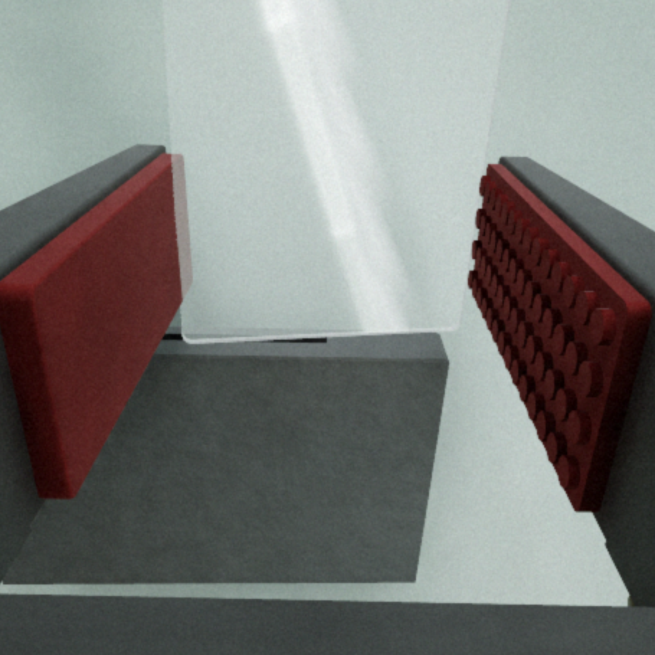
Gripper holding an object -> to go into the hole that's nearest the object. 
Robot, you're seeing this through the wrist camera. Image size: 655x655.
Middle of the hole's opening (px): (188, 337)
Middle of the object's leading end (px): (327, 335)
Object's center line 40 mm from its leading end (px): (340, 83)
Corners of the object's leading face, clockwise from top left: (182, 339), (456, 326), (460, 330), (182, 344)
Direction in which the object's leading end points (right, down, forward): [-0.06, 0.89, 0.45]
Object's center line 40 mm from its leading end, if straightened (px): (337, 85)
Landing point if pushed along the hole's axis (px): (326, 349)
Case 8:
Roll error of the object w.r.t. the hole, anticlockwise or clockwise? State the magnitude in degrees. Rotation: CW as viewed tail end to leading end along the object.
Anticlockwise, 10 degrees
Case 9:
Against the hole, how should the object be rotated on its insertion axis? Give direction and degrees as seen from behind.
Clockwise 10°
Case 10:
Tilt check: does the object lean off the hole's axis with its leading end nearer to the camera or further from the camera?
Nearer
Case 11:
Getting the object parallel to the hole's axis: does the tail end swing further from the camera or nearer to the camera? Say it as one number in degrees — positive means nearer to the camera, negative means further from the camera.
3
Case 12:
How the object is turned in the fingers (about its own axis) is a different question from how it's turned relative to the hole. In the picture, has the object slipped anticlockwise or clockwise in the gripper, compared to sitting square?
anticlockwise
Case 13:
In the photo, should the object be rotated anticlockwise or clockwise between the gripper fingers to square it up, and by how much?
It should be rotated 13° clockwise between the fingers.
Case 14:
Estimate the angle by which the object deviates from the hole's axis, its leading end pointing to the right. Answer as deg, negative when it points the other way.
-1
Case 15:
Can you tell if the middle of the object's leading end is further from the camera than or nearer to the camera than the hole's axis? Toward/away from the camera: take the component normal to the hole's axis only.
Nearer
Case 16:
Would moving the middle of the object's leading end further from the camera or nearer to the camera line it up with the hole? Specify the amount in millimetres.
Further, 5.2 mm
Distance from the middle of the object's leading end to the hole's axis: 24.3 mm
